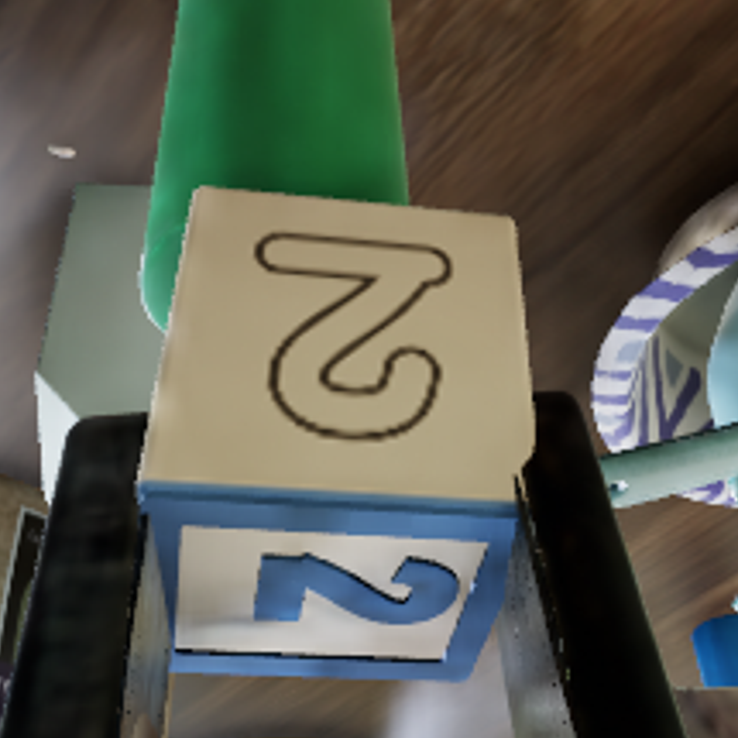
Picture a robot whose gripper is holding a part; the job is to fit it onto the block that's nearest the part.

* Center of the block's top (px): (280, 297)
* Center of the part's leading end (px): (340, 297)
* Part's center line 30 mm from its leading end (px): (324, 588)
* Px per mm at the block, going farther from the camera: 6.0
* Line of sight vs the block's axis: 51.7°
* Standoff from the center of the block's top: 2 mm
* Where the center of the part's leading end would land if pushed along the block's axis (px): (339, 279)
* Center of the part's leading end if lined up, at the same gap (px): (279, 315)
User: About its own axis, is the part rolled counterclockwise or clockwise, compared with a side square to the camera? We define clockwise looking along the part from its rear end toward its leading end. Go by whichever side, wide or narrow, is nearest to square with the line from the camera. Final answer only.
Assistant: Clockwise
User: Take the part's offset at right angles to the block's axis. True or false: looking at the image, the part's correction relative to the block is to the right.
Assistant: False
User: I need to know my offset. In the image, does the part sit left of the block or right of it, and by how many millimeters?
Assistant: Right of it, 6 mm
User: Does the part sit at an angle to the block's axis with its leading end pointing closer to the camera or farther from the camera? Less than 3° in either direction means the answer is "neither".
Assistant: neither
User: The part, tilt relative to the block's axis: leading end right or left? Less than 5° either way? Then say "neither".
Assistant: neither
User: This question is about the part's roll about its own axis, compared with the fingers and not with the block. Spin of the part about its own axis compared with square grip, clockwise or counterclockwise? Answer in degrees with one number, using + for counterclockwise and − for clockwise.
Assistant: -6.1
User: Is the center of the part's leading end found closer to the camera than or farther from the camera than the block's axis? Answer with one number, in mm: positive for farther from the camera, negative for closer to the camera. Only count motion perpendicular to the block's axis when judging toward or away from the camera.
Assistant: -3
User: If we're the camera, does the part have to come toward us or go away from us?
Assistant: away from us
